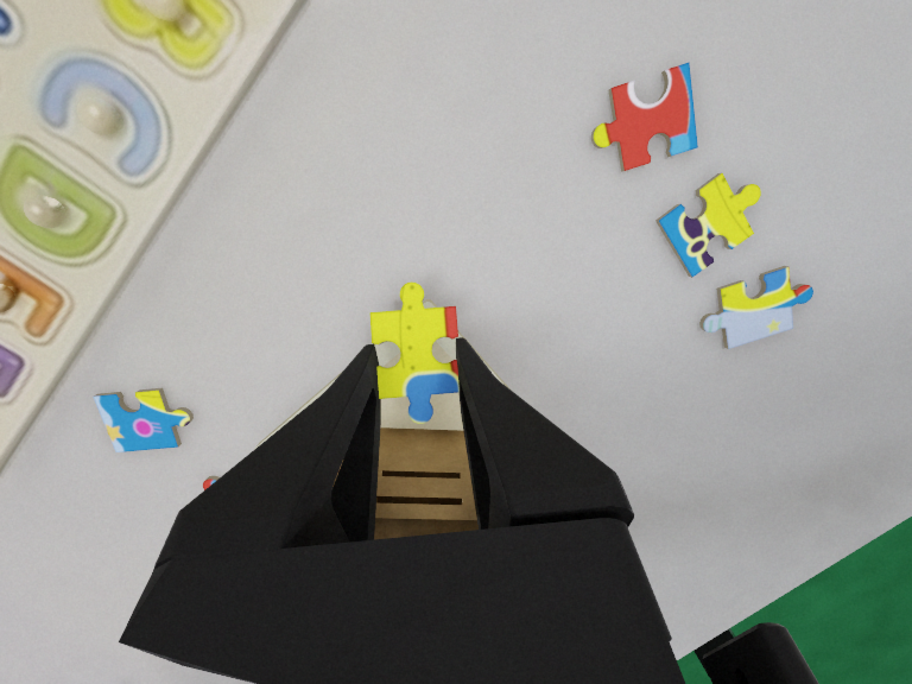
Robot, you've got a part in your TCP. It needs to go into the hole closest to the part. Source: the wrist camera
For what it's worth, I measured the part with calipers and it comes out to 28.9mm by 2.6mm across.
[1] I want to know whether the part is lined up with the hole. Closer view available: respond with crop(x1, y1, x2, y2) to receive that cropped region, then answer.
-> crop(210, 220, 580, 590)
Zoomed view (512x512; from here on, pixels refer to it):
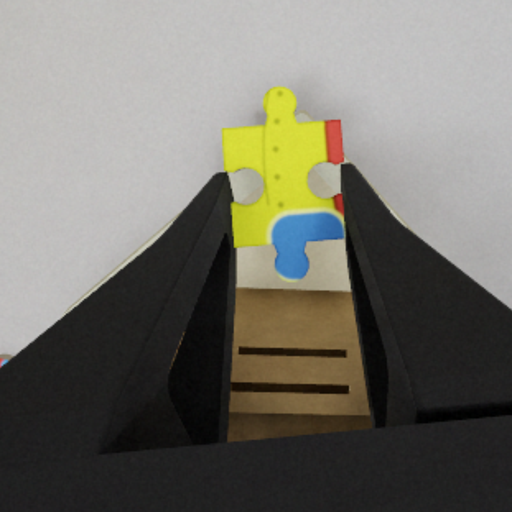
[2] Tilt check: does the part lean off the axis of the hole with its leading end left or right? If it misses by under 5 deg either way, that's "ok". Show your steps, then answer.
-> Leading end at (293, 281)
30 mm back along its center line: (284, 157)
If it were straight, that would be at (298, 162)
The difference has a component of 14.8 px left
At about 4.3 px/mm, that's 14.8 / 4.3 = 3.4 mm
Its rear end leans asin(3.4 / 30) = 7° that way, so its leading end points right
So: Right
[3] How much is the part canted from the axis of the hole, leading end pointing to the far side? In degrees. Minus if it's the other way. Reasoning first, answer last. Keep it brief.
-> If it were straight, the part would be seen about 61° from end-on
It's seen about 83° from end-on
Its rear end leans 83 - 61 = 22° to the far side, so its leading end points to the near side
So: -22
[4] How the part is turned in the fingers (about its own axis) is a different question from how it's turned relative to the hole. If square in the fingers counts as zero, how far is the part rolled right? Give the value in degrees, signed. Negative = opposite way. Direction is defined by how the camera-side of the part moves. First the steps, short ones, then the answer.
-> Across its leading end, its midline runs from (280, 282) to (306, 280)
Square in the fingers, that would run from (280, 282) to (306, 280)
So it's rolled about 0°
So: 0
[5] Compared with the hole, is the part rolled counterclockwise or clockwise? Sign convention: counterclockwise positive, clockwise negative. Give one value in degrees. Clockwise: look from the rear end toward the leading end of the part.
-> 0
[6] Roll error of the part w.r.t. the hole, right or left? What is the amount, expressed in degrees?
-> 0 deg
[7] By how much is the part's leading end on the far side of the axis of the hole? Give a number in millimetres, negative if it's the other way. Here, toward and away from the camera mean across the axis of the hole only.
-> 3.8
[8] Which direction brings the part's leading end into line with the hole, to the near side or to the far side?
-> Near side
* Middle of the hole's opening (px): (290, 388)
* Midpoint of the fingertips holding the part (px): (286, 187)
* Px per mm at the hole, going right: 4.0
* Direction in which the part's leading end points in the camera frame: [0.08, 0.99, -0.07]
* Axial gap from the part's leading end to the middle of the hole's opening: 27.7 mm
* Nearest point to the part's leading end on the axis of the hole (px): (294, 289)
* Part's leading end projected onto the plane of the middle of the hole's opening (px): (289, 377)
